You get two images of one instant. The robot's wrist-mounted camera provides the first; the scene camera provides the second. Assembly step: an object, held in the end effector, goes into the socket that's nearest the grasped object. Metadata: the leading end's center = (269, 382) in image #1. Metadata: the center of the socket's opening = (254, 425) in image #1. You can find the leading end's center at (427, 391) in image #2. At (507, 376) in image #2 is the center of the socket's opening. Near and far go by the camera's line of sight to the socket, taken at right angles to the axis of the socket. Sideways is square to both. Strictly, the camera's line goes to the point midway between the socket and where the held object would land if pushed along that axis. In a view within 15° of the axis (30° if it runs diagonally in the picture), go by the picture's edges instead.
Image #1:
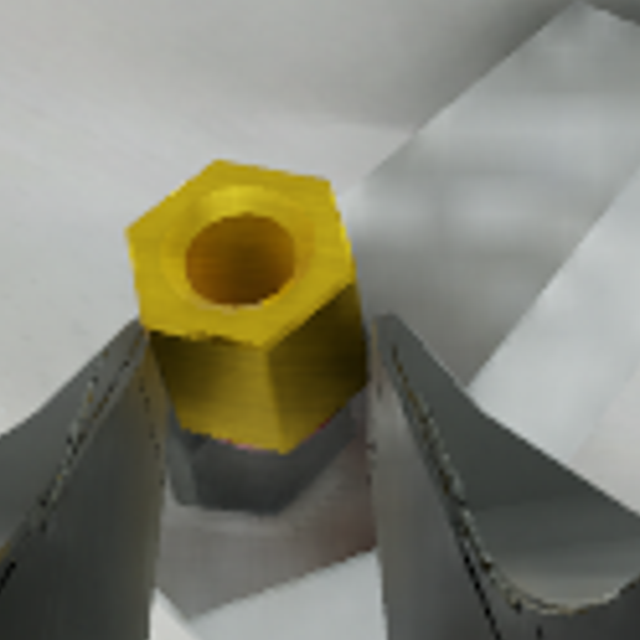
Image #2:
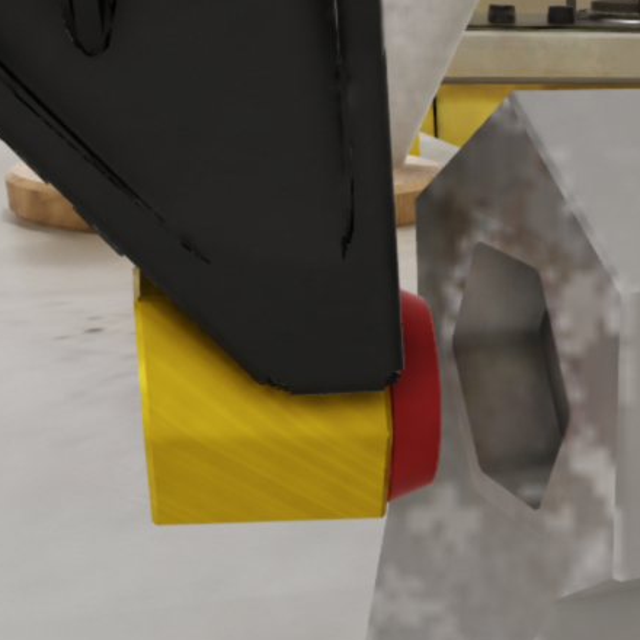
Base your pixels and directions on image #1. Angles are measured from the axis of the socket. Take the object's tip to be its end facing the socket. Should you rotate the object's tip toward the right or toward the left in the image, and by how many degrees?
Toward the right, 9°
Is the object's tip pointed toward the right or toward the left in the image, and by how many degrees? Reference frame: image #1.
Toward the left, 9°
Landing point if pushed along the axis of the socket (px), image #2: (490, 384)
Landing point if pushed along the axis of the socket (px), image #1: (288, 414)
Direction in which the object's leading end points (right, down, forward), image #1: [0.09, 0.55, 0.83]
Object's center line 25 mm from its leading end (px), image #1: (240, 258)
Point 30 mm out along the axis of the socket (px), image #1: (154, 274)
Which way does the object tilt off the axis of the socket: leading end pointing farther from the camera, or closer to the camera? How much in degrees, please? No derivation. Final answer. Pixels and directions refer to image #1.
Farther, 11°
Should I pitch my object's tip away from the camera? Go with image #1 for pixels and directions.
No.
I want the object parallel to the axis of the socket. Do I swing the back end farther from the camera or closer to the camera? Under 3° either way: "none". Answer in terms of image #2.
Closer
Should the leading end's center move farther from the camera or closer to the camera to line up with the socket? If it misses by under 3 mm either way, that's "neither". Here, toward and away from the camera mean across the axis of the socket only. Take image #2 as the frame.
Closer
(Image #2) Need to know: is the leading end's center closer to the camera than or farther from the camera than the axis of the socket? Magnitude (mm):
Farther, 4.4 mm
